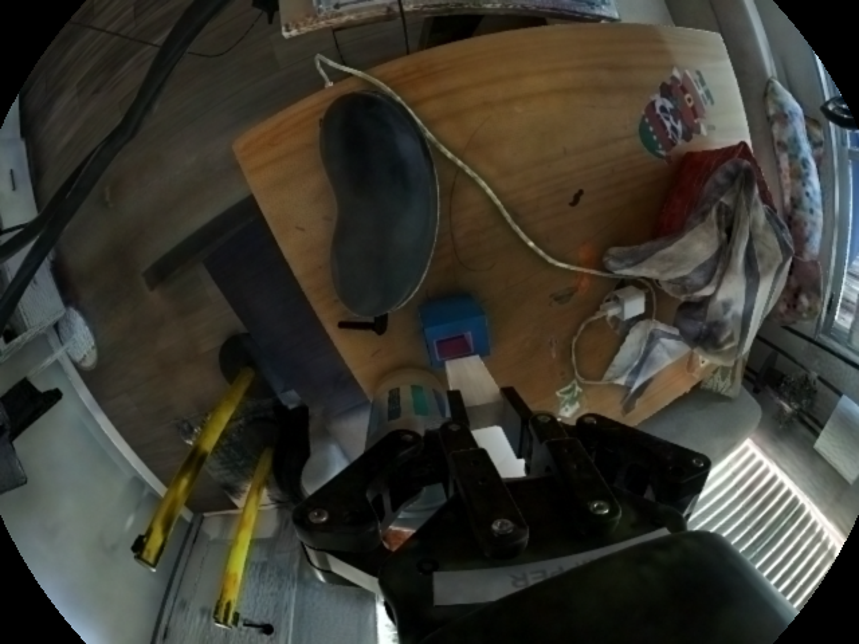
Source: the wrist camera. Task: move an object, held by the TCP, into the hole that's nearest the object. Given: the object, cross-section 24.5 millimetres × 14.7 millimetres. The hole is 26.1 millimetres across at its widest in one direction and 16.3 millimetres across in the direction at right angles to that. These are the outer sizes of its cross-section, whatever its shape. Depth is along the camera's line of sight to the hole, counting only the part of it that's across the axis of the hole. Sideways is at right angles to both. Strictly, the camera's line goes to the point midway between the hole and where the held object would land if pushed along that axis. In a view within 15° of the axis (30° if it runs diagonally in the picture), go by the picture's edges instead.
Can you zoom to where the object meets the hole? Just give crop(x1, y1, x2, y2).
crop(340, 280, 550, 490)
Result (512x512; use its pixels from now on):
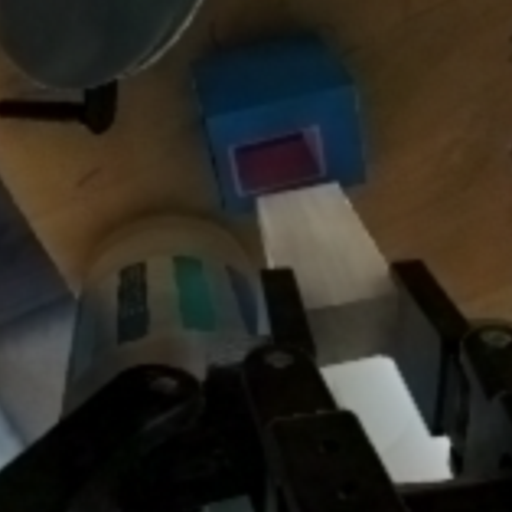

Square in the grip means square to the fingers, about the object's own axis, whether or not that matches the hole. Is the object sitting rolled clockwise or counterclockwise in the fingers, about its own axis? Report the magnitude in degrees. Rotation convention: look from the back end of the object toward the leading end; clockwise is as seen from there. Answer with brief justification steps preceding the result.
Across its leading end, its midline runs from (258, 219) to (340, 204)
Square in the fingers, that would run from (258, 214) to (340, 210)
So it's rolled about 8° counterclockwise
=> 8° counterclockwise

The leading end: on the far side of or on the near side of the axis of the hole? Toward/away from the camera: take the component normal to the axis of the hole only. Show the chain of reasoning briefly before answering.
Leading end at (299, 212), hole at (277, 161)
Gap along the axis ≈ 19.0 mm
Pushed straight in, it lands at (286, 181)
Its miss has a component of 21.9 px to the far side
Scale that way ≈ 2.76 px/mm
Offset = 21.9 / 2.76 = 7.9 mm
=> Far side

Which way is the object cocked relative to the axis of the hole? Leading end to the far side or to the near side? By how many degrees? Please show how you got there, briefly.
If it were straight, the object would be seen about 34° from end-on
It's seen about 21° from end-on
Its back end leans 34 - 21 = 13° to the near side, so its leading end points to the far side
=> 13° to the far side
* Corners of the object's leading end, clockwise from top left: (255, 196), (337, 181), (343, 227), (262, 242)
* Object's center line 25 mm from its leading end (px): (312, 244)
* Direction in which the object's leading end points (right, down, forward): [-0.04, -0.20, 0.98]
